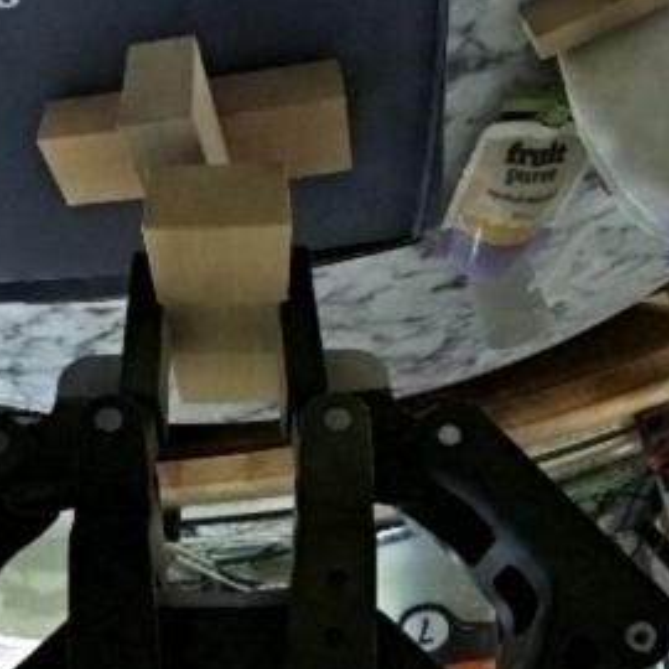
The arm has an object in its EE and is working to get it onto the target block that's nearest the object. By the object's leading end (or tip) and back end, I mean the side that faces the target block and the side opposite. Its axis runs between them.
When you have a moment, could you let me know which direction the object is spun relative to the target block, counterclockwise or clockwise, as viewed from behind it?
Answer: Clockwise
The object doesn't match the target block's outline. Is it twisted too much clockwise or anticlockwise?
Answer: clockwise
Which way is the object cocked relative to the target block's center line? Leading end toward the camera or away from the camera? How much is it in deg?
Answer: toward, 1°
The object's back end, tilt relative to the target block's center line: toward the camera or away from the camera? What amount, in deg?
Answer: away, 1°
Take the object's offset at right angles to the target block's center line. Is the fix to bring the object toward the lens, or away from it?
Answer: Toward the lens, 4.4 mm.
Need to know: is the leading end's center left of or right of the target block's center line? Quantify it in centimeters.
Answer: right, 0.60 cm
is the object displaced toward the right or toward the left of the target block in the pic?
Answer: toward the right
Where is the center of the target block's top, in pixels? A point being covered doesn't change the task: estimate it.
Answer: [196, 241]
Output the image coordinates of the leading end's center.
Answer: [224, 276]
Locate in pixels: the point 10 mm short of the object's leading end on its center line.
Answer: [224, 315]
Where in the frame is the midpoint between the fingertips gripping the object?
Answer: [224, 279]
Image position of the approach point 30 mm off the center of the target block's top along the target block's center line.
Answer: [194, 361]
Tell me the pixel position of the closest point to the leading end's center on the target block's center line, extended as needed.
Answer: [196, 265]
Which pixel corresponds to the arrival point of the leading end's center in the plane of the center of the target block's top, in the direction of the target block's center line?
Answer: [223, 253]
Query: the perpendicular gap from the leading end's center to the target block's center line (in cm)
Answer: 0.75 cm
